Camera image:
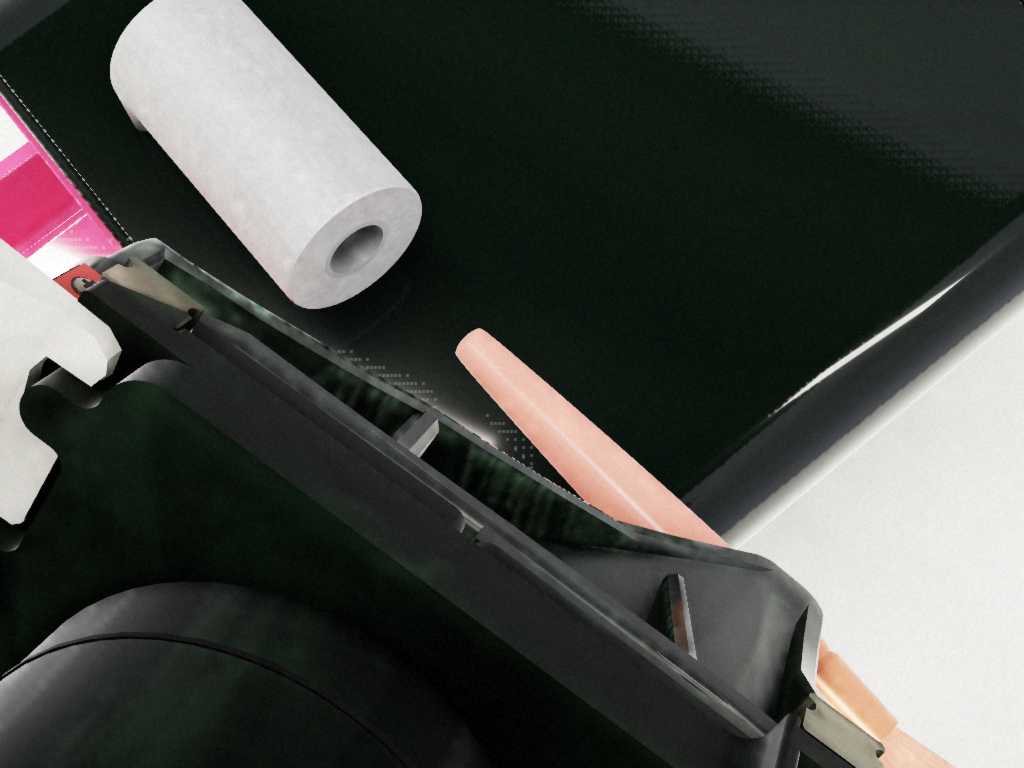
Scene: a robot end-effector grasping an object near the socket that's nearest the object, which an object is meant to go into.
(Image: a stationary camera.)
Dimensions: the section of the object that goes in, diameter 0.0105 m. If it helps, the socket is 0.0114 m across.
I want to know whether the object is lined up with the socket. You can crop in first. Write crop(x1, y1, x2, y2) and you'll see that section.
crop(150, 90, 600, 540)
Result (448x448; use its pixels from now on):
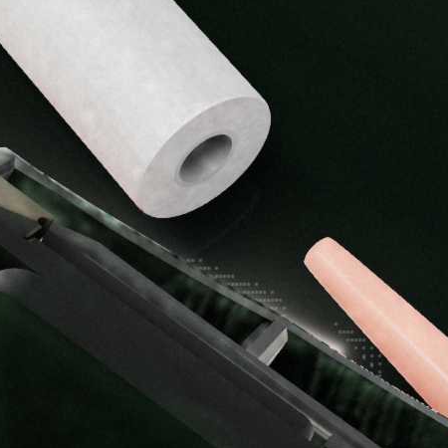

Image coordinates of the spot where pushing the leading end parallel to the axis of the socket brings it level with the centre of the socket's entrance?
(216, 137)

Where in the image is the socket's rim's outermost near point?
(195, 147)

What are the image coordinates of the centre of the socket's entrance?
(205, 158)

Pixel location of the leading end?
(313, 246)

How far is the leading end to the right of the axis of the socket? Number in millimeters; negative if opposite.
3.9

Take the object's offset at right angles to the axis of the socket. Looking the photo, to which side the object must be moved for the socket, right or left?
Left

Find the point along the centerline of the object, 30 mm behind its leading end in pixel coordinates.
(437, 370)

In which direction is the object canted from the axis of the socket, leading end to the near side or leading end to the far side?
near side

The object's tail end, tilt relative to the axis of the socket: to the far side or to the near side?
far side

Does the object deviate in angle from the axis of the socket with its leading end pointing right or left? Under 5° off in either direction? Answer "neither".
neither

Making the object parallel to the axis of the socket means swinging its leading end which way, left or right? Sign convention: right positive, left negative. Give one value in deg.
3

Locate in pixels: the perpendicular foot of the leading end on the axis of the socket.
(301, 267)

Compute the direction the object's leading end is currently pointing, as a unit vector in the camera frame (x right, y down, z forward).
[-0.68, -0.68, 0.28]

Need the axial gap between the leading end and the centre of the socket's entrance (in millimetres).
27.7 mm

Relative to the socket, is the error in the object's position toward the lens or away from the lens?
Toward the lens

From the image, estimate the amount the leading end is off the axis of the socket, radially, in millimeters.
5.2 mm

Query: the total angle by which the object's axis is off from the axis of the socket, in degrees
5°
